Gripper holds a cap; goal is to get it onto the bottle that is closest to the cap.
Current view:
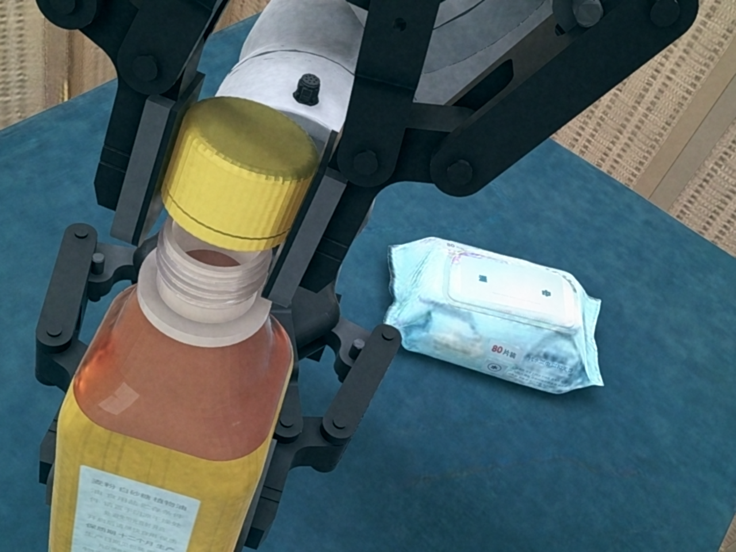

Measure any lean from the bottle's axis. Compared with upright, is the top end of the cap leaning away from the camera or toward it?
away

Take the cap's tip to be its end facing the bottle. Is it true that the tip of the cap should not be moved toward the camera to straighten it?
Yes

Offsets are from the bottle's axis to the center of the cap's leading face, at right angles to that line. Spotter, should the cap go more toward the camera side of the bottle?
Yes

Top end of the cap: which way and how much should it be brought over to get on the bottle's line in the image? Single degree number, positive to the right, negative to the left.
-6°
